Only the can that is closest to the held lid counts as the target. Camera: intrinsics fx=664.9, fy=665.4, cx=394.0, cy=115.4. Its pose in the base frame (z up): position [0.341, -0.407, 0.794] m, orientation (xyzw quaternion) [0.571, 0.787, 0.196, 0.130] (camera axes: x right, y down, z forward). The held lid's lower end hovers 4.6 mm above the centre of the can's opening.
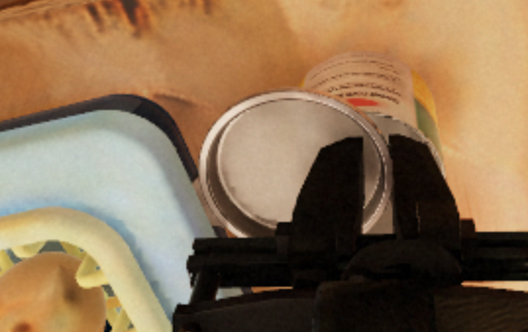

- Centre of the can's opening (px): (360, 187)
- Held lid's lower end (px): (299, 164)
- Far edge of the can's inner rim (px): (350, 253)
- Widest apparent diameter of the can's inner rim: 166 px
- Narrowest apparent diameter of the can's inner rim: 140 px
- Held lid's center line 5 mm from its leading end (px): (297, 172)
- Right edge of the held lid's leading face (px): (381, 173)
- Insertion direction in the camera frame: [-0.02, -0.46, 0.89]
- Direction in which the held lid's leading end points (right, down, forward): [-0.02, -0.44, 0.90]
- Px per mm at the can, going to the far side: 2.4
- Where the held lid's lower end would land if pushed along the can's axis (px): (300, 157)
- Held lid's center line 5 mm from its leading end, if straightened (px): (297, 172)
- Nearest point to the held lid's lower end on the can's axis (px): (359, 195)
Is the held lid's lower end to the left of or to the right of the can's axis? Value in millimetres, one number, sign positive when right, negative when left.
-21
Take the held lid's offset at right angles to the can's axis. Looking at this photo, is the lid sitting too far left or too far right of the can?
It's sitting too far left.
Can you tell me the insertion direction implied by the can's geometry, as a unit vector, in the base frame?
[0.00, 0.00, -1.00]
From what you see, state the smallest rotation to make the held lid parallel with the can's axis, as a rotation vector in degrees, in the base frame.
[0, 1, 0]
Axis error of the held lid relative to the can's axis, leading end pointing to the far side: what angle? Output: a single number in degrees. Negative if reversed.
1
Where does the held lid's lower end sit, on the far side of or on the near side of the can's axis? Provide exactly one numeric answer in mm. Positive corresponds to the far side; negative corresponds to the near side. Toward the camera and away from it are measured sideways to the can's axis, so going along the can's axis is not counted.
-9
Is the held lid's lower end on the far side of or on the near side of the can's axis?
Near side
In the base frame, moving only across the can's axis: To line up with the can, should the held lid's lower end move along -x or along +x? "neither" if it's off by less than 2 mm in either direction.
+x
